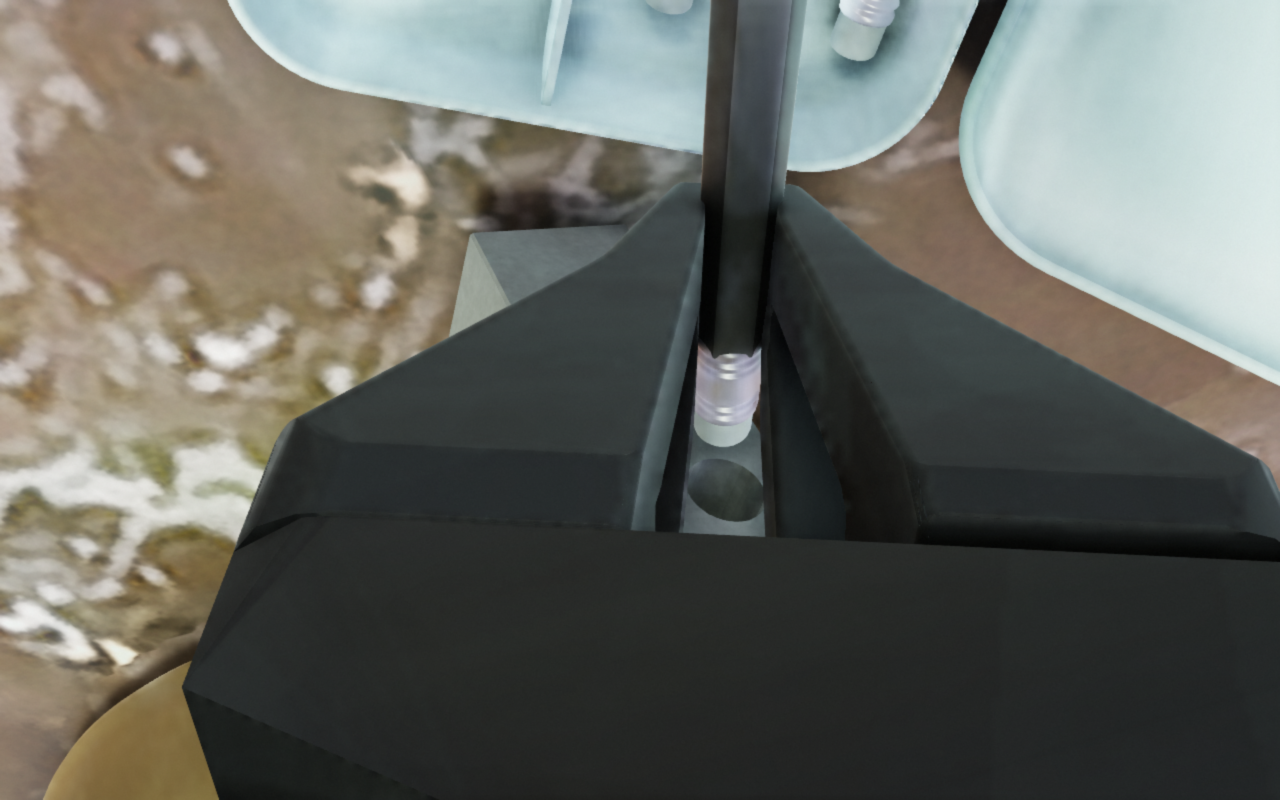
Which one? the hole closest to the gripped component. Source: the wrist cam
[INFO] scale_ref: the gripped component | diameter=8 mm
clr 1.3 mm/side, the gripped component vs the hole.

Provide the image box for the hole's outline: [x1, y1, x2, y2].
[685, 458, 766, 521]

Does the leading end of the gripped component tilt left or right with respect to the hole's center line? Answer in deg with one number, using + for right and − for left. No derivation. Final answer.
10

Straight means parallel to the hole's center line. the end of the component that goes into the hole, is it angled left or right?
right

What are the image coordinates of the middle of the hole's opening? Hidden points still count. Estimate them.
(725, 489)

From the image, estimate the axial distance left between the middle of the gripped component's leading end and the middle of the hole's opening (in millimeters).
9 mm

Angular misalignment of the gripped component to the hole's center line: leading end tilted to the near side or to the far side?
far side

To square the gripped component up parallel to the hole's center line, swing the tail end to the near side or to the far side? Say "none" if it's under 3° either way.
far side

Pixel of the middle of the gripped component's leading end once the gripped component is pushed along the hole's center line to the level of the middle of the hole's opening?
(701, 475)

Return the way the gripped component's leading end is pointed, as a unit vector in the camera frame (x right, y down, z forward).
[0.00, 0.59, 0.81]

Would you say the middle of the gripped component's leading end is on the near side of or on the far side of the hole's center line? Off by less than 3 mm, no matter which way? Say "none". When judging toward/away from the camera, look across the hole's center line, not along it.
none

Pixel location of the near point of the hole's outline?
(714, 517)

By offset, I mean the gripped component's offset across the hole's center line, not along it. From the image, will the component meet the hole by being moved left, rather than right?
No
